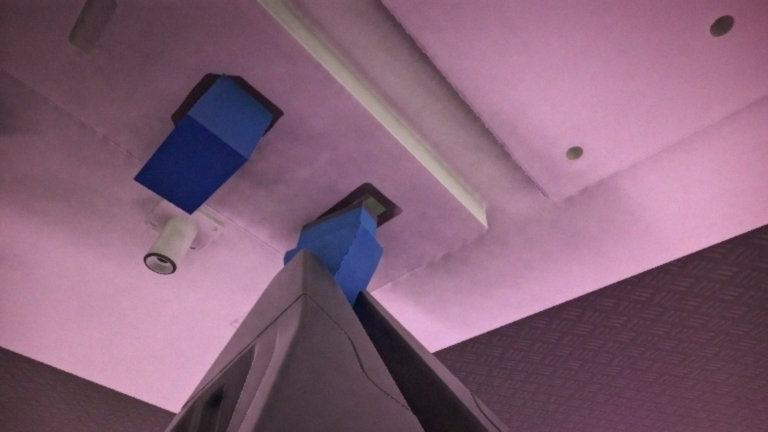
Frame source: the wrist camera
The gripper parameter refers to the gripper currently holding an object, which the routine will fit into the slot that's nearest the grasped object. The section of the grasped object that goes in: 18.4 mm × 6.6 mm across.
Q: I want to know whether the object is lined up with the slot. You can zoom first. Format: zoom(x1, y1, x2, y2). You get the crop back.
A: zoom(260, 140, 400, 280)
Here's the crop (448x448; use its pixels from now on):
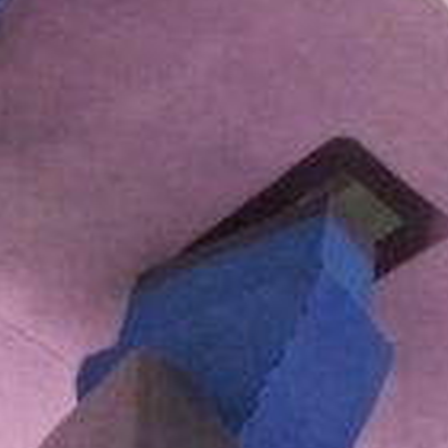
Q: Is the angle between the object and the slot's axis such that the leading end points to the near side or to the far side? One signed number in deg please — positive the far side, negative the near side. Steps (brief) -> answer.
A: Leading end at (254, 262)
10 mm back along its center line: (234, 357)
If it were straight, that would be at (233, 357)
The difference has a component of 0.4 px to the far side
At about 9.24 px/mm, that's 0.4 / 9.24 = 0.0 mm
Its back end leans asin(0.0 / 10) = 0° that way
=> 0
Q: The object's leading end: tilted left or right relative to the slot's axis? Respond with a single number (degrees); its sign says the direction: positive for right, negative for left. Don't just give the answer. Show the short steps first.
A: Leading end at (254, 262)
10 mm back along its center line: (234, 357)
If it were straight, that would be at (233, 357)
The difference has a component of 0.6 px right
At about 13.96 px/mm, that's 0.6 / 13.96 = 0.0 mm
Its back end leans asin(0.0 / 10) = 0° that way
=> 0
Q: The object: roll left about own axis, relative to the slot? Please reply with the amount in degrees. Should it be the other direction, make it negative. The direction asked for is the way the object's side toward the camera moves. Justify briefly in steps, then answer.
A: Across its leading end, its midline runs from (161, 300) to (354, 221)
Matched to the slot, that would run from (178, 314) to (338, 204)
So it's rolled about 12° right
=> -12
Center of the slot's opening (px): (289, 258)
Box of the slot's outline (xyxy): [173, 168, 412, 337]
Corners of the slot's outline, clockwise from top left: (173, 287), (344, 168), (412, 227), (241, 337)
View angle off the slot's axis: 44°
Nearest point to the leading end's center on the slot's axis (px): (287, 271)
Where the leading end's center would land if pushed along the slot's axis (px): (257, 249)
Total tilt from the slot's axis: 0°
